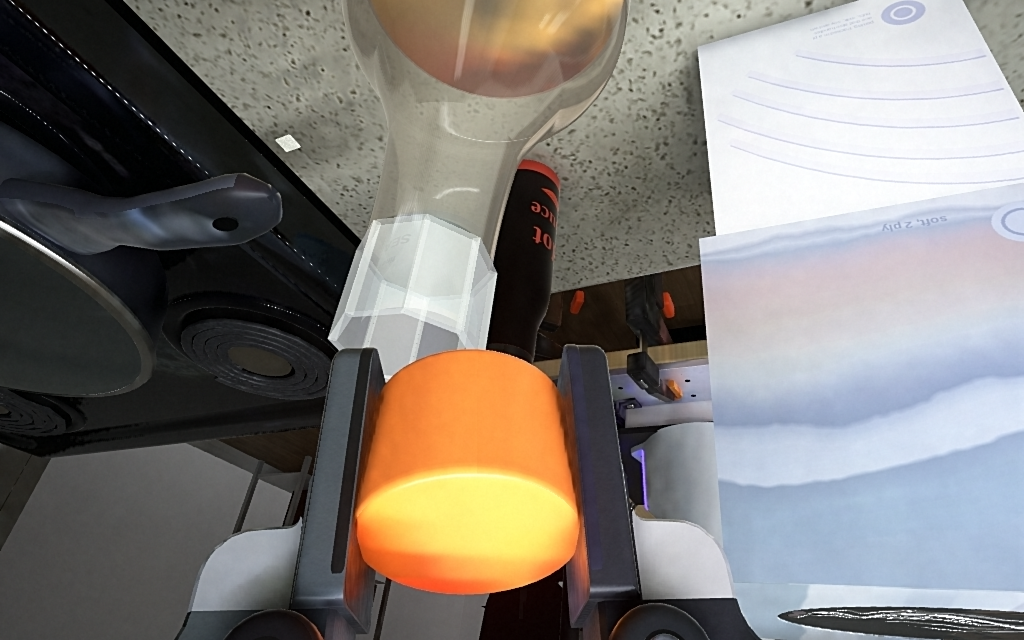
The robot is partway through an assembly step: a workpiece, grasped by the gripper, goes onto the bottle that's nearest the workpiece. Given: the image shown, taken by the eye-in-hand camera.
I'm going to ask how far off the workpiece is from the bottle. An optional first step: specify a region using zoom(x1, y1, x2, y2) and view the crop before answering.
zoom(280, 190, 700, 610)
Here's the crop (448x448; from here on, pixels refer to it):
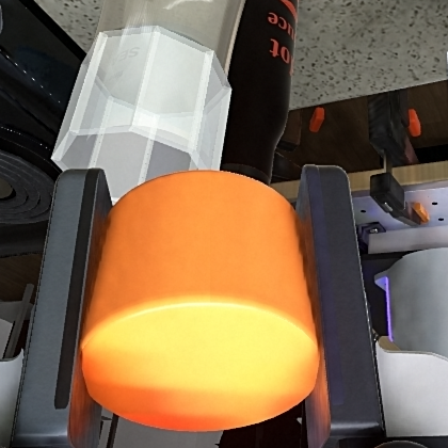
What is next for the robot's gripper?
Swing the workpiece's rear end 5° left and 18° farther from the camera, pivoting on its leading end. Shift the workpiece 12 mm left and 3 mm closer to the camera. Then push it straight on.
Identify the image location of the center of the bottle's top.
(134, 171)
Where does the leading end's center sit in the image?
(203, 239)
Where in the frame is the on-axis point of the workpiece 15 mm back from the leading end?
(202, 324)
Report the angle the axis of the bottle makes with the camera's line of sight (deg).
62
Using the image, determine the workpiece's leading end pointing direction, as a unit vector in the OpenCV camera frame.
[-0.04, -0.65, 0.76]
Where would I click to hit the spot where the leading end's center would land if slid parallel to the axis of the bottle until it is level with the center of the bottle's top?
(210, 194)
